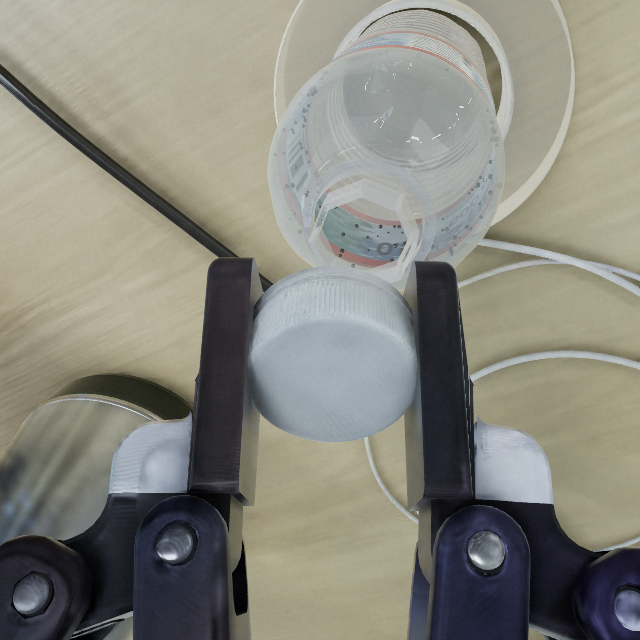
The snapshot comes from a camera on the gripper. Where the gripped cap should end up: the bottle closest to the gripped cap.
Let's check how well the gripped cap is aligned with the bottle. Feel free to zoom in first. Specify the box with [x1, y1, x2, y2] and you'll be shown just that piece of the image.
[190, 150, 500, 460]
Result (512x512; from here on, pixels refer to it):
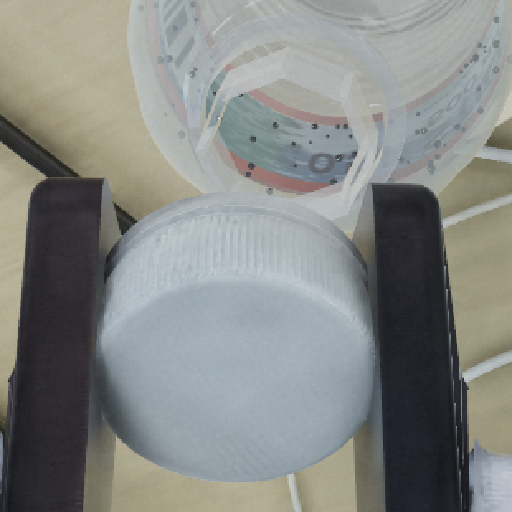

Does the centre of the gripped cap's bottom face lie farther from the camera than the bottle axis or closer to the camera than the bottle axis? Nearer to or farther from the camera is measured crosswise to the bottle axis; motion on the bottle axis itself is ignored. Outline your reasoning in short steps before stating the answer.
Leading end at (234, 308), bottle at (283, 154)
Gap along the axis ≈ 34.6 mm
Pushed straight on, it lands at (279, 171)
Its miss has a component of 16.9 px farther from the camera
Scale that way ≈ 7.03 px/mm
Offset = 16.9 / 7.03 = 2.4 mm
So: farther

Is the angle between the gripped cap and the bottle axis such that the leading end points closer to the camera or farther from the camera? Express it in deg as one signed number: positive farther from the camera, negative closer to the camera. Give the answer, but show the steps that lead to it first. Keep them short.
Leading end at (234, 308)
10 mm back along its center line: (234, 373)
If it were straight, that would be at (216, 362)
The difference has a component of 6.4 px farther from the camera
At about 8.51 px/mm, that's 6.4 / 8.51 = 0.8 mm
Its back end leans asin(0.8 / 10) = 5° that way, so its leading end points closer to the camera
So: -5

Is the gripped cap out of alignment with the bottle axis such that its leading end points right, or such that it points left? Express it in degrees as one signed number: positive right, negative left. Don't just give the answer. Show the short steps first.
Leading end at (234, 308)
10 mm back along its center line: (234, 373)
If it were straight, that would be at (216, 362)
The difference has a component of 20.2 px right
At about 10.53 px/mm, that's 20.2 / 10.53 = 1.9 mm
Its back end leans asin(1.9 / 10) = 11° that way, so its leading end points left
So: -11

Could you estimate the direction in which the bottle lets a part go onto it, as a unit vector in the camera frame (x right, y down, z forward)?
[0.19, -0.50, 0.85]

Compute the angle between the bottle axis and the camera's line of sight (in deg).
24°

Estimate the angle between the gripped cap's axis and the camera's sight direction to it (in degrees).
39°

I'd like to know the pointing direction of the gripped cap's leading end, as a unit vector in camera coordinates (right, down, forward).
[0.02, -0.61, 0.80]

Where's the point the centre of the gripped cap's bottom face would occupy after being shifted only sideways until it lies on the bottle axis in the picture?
(239, 288)
